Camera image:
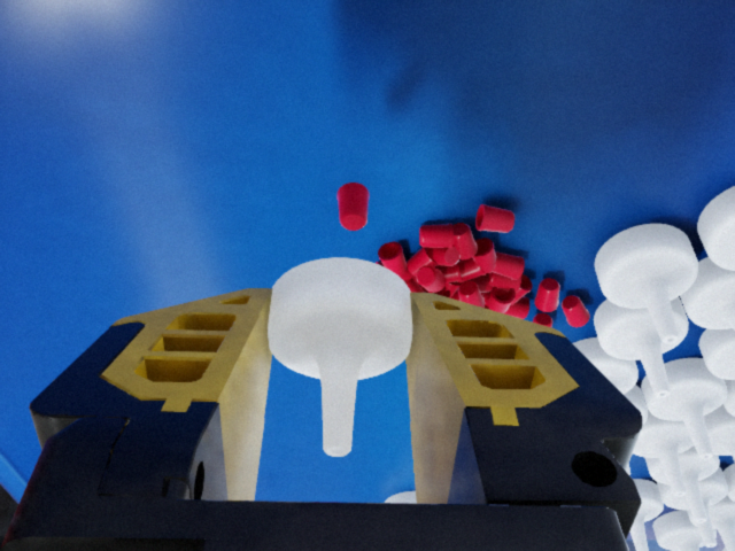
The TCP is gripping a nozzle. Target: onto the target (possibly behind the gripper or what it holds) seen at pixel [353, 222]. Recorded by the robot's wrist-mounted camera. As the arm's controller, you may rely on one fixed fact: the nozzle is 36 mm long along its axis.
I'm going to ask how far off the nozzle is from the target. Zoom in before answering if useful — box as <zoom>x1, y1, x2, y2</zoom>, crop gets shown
<zoom>200, 200, 490, 490</zoom>
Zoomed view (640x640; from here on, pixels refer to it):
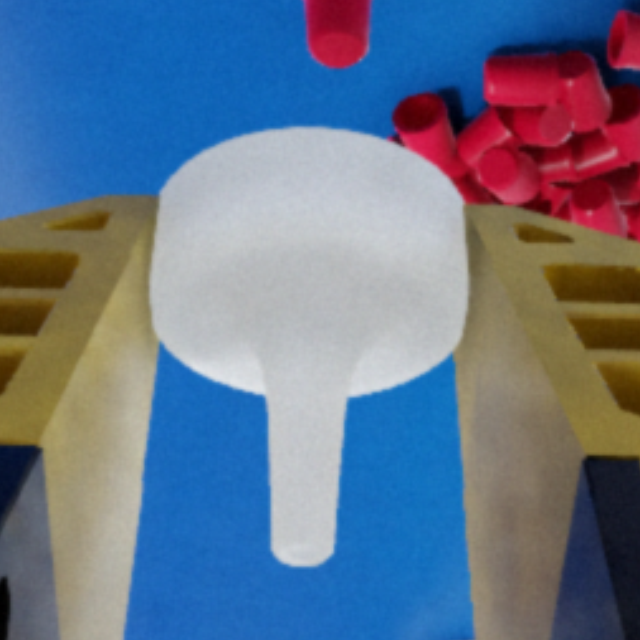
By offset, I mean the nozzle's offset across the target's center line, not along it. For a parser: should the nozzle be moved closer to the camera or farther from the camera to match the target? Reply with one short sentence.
It should be moved farther from the camera.
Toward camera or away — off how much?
3.4 mm toward the camera.
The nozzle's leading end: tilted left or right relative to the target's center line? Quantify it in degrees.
right, 1°
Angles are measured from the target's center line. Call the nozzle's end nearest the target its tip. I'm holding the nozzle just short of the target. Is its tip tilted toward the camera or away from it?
Toward the camera.
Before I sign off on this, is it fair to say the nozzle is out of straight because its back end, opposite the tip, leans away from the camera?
Yes
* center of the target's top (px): (338, 50)
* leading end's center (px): (311, 228)
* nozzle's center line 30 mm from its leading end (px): (304, 494)
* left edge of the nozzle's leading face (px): (152, 226)
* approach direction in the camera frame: [-0.02, -0.75, 0.66]
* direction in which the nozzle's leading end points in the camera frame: [0.00, -0.78, 0.63]
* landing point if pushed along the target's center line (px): (312, 28)
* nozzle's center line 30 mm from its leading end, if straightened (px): (309, 486)
